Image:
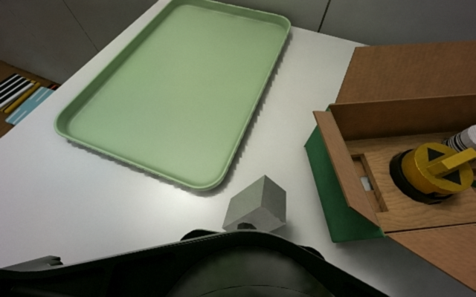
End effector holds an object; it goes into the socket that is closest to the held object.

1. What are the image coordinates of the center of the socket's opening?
(246, 228)
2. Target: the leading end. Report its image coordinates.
(249, 228)
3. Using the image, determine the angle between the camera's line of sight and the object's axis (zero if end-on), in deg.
55°
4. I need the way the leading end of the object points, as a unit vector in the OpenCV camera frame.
[0.22, -0.54, 0.81]
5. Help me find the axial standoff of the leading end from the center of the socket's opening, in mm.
0.9 mm
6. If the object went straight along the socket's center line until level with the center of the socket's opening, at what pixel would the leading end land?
(250, 227)
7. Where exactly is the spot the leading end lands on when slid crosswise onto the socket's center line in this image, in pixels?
(246, 229)
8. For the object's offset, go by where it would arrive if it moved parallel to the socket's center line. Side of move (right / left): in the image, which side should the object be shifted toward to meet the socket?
Left
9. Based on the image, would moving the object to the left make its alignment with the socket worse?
No
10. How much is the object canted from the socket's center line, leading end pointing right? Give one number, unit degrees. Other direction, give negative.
2
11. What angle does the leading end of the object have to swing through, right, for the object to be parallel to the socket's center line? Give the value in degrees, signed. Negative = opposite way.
-2
